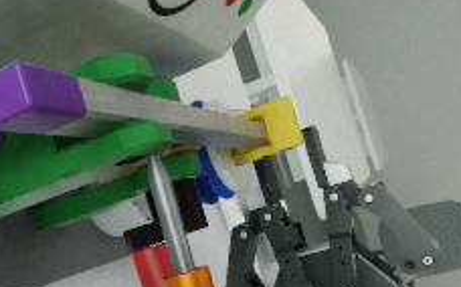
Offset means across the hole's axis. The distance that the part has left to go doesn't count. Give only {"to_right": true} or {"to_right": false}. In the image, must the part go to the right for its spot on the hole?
{"to_right": false}
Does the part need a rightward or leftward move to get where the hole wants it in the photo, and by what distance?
Leftward, 6 mm
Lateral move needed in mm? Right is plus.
-6 mm
